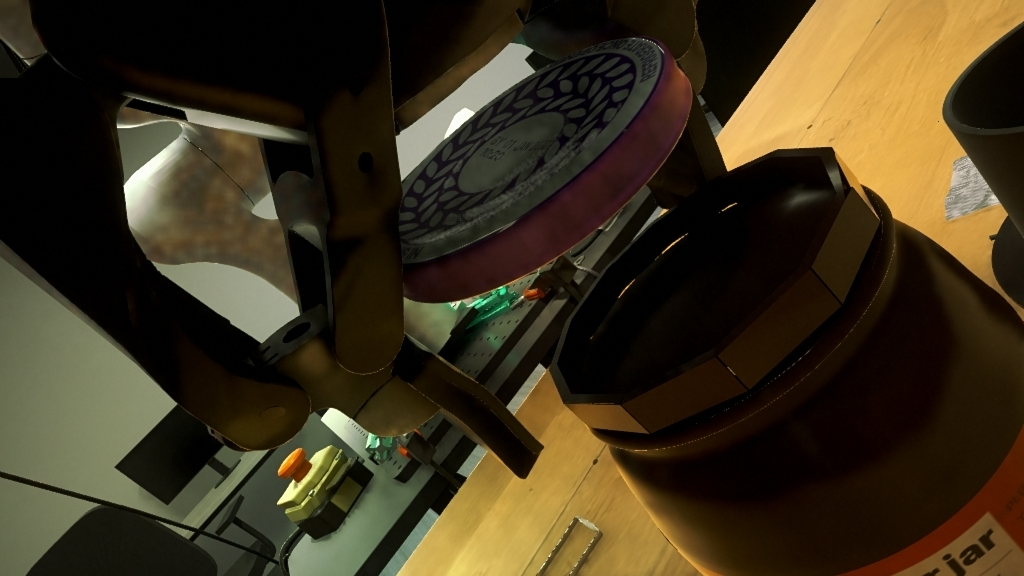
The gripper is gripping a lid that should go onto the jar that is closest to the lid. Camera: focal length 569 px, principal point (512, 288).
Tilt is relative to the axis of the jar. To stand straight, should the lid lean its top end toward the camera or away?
away
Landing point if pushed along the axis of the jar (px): (621, 274)
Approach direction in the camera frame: [0.70, 0.68, 0.22]
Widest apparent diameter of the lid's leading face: 357 px
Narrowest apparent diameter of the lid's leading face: 137 px
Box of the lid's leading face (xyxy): [393, 67, 692, 305]
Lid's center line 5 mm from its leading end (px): (513, 156)
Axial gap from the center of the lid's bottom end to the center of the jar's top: 28.0 mm
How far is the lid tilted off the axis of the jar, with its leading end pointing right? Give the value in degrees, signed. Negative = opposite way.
-8.7
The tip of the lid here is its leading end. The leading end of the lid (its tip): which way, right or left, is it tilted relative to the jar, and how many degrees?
Left, 8.7°
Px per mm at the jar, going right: 5.9
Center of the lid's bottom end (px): (527, 176)
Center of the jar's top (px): (676, 268)
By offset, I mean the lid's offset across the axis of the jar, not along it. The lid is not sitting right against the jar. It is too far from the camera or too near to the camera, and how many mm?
Too far from the camera, by 17.2 mm.
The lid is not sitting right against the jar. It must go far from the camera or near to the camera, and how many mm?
Near to the camera, by 17.2 mm.
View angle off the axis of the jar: 67.7°
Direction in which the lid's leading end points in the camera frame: [0.55, 0.67, 0.49]
